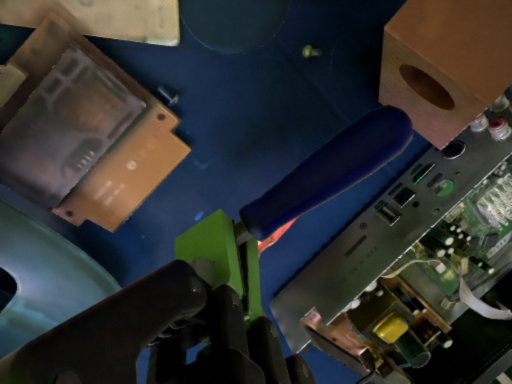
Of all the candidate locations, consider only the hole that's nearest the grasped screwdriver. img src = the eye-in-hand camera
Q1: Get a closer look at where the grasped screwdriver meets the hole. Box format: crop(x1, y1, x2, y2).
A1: crop(230, 0, 510, 280)
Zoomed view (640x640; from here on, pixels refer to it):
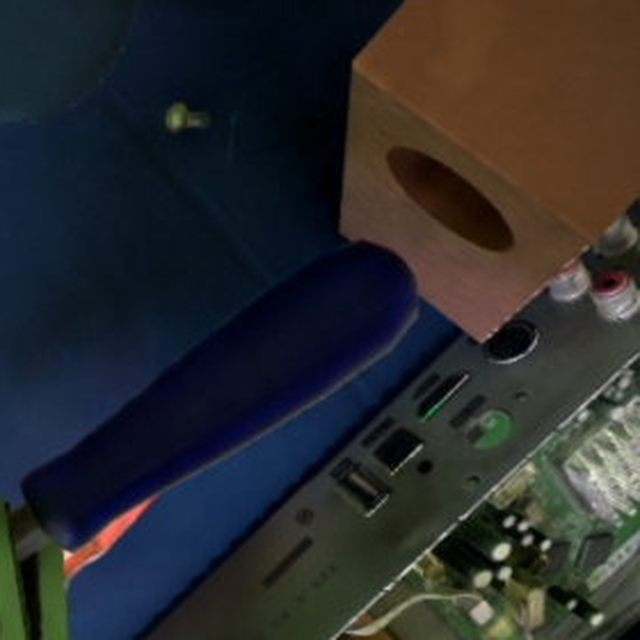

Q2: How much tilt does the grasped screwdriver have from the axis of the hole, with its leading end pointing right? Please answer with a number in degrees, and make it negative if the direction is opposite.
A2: 13

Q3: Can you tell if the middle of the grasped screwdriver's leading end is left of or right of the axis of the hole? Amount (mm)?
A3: Right, 1.8 mm
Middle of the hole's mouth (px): x=448, y=200
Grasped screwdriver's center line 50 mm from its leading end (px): x=139, y=451
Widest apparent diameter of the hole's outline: 158 px
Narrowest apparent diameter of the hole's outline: 50 px
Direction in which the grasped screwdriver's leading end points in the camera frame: [0.81, -0.57, -0.15]
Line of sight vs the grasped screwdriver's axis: 76 degrees
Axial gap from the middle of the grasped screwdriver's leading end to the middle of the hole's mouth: 12.0 mm
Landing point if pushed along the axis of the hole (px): x=457, y=208
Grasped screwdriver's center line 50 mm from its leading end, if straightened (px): x=186, y=503
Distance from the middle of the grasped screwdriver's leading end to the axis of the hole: 1.9 mm
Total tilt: 13 degrees
